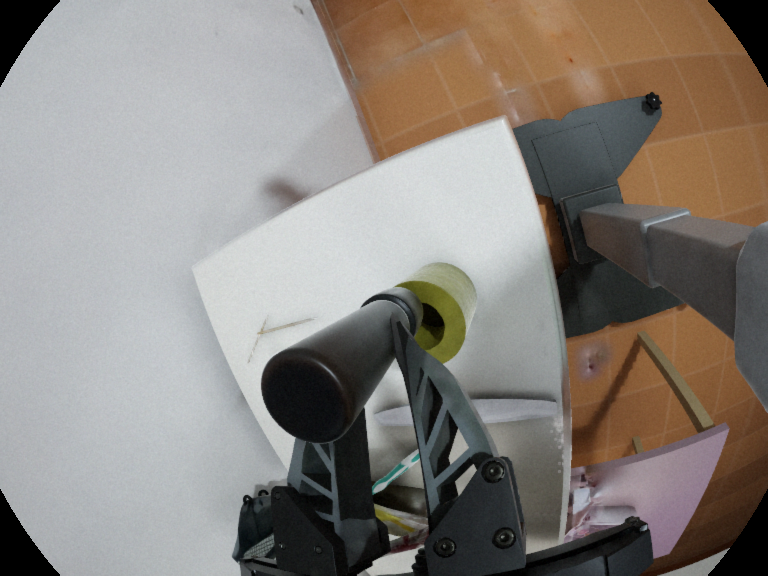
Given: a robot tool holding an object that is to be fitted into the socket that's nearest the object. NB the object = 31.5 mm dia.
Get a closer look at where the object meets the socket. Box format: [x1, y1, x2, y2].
[250, 250, 480, 480]
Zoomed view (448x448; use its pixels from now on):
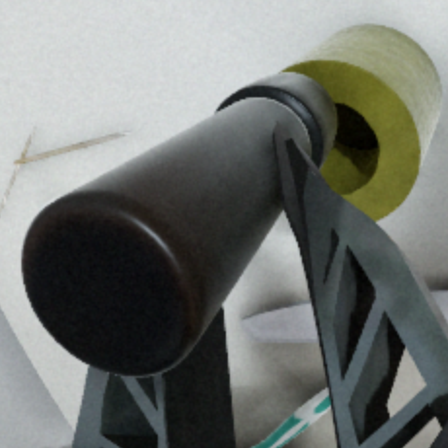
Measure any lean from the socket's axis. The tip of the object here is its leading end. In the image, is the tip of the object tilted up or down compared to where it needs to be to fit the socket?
down
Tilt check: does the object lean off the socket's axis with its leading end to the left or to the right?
left
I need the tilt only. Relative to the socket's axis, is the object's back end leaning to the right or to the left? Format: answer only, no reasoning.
right
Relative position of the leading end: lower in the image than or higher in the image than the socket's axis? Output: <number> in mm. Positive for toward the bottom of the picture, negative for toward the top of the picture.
-10
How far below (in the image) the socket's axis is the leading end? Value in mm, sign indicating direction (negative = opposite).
-10
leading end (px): [289, 120]
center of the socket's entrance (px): [329, 149]
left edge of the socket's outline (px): [280, 141]
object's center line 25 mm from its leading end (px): [272, 137]
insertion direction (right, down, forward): [0.40, -0.27, 0.88]
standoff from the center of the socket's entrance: 5 mm
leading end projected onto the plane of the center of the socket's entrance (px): [295, 115]
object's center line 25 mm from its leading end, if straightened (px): [257, 150]
